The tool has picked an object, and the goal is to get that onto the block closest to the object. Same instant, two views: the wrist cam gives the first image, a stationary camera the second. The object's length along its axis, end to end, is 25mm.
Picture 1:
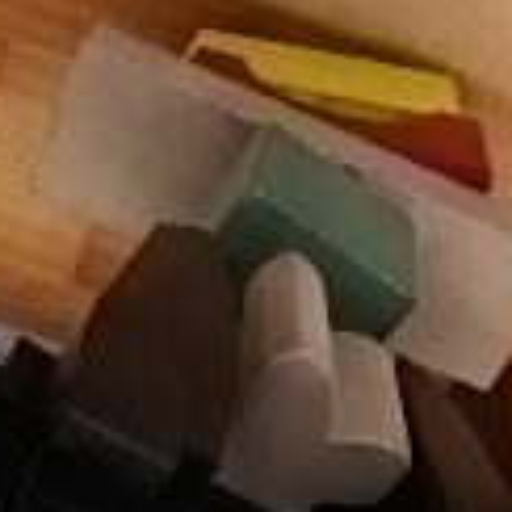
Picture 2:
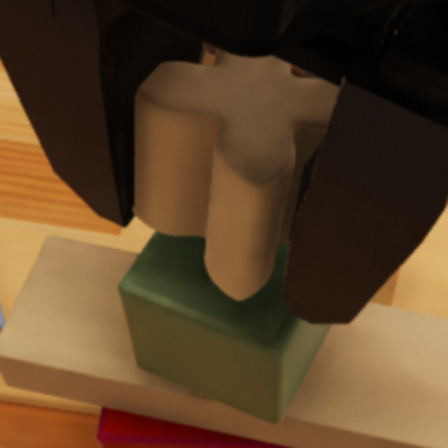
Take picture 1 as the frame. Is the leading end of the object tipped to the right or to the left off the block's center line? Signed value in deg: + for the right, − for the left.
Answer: -7.2
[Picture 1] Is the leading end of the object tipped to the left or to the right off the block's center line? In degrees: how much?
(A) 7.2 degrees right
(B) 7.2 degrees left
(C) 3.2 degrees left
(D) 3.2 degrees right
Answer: B
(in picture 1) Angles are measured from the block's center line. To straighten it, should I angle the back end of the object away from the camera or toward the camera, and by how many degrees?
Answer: Away from the camera, 1.9 degrees
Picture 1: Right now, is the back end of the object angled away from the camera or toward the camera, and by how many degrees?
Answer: Toward the camera, 1.9 degrees
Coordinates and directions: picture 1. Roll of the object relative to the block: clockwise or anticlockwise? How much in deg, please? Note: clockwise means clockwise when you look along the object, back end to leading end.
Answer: Clockwise, 18.8 degrees
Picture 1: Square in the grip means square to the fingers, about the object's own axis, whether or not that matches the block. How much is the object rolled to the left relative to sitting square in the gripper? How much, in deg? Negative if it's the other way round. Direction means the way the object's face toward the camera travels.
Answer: -18.7
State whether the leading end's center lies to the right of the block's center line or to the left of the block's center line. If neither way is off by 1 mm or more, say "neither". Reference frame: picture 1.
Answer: neither
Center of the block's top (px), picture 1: (278, 321)
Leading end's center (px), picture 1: (274, 353)
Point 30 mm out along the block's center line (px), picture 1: (250, 451)
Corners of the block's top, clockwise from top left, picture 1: (251, 191), (421, 305), (301, 434), (141, 334)
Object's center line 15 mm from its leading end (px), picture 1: (277, 418)
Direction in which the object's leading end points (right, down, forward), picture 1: [-0.02, -0.34, 0.94]
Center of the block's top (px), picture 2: (237, 251)
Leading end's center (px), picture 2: (238, 217)
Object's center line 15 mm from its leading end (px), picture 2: (247, 149)
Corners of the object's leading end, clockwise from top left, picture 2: (122, 207), (239, 136), (347, 227), (236, 310)
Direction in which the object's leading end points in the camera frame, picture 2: [-0.22, 0.50, 0.84]
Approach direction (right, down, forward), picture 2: [-0.10, 0.47, 0.87]
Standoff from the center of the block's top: 8.6 mm
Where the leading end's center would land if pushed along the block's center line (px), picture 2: (240, 250)
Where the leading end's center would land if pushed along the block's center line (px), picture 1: (281, 320)
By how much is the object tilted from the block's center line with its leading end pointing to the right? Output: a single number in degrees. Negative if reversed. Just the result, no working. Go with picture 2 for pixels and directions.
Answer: -7.4
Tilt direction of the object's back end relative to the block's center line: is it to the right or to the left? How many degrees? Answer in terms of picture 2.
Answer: Right, 7.4 degrees
